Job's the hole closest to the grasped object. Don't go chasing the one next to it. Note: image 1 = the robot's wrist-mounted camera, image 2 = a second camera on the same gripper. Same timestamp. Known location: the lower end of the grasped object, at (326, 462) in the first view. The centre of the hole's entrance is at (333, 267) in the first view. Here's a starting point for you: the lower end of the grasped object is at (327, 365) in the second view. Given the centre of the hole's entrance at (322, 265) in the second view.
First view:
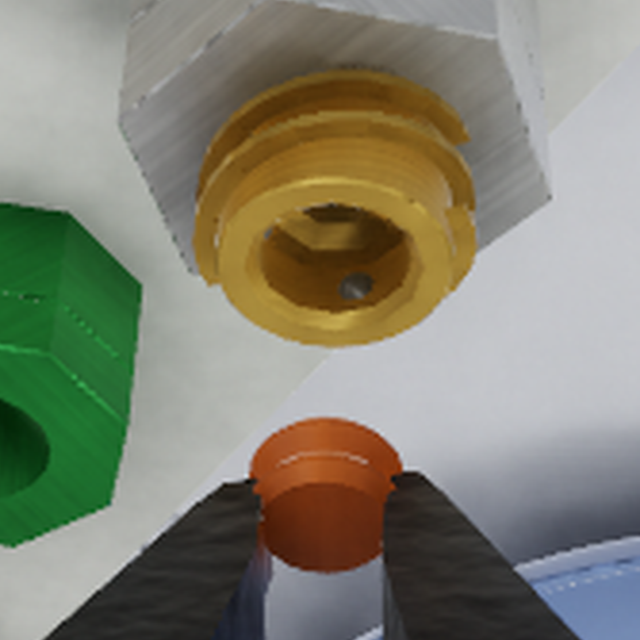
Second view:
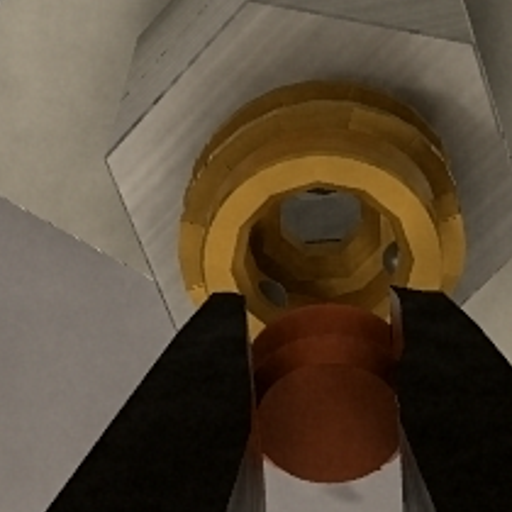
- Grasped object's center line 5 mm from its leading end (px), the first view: (325, 509)
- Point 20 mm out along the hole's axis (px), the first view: (329, 450)
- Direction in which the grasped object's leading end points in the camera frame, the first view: [0.03, -0.61, 0.79]
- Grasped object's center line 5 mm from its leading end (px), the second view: (329, 407)
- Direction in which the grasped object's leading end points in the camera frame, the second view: [0.01, -0.50, 0.87]
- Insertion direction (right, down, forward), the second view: [0.01, -0.43, 0.90]
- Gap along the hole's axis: 20 mm
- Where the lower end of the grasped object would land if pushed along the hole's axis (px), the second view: (324, 243)
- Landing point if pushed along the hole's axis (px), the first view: (331, 283)
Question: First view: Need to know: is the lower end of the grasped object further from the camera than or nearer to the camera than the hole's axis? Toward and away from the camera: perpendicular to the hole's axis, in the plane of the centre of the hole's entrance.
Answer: Further
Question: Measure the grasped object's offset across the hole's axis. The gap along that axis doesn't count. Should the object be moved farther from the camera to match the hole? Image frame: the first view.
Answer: No
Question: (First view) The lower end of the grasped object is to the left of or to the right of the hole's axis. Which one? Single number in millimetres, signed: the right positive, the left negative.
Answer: 0
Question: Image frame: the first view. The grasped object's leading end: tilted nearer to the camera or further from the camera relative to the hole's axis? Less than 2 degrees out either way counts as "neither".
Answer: Further
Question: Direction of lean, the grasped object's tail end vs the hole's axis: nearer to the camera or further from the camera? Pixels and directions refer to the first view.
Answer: Nearer
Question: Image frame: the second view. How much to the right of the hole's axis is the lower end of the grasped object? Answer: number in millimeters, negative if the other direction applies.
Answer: 0
